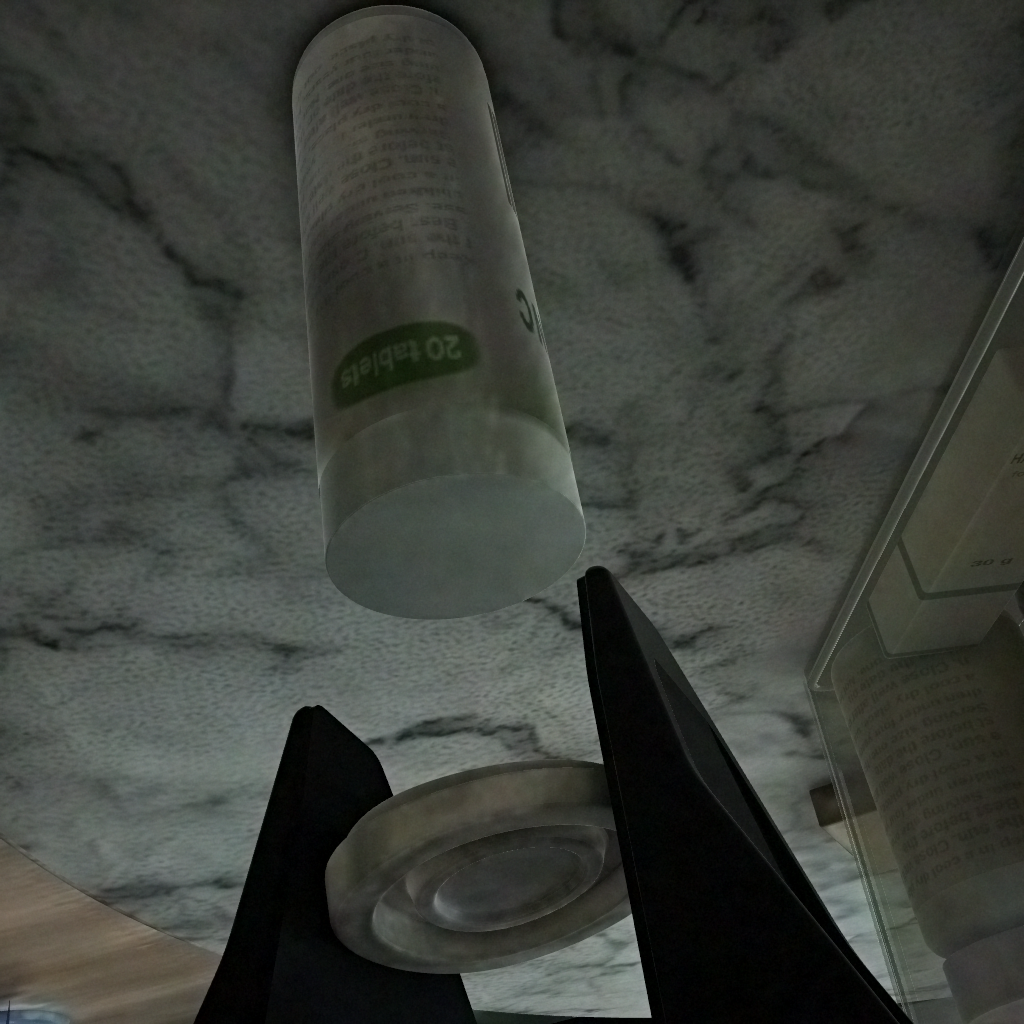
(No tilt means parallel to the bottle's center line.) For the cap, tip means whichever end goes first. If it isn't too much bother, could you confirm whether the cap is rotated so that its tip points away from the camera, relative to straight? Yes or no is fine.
Yes
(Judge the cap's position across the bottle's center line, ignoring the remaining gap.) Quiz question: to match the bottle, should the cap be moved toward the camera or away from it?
Toward it
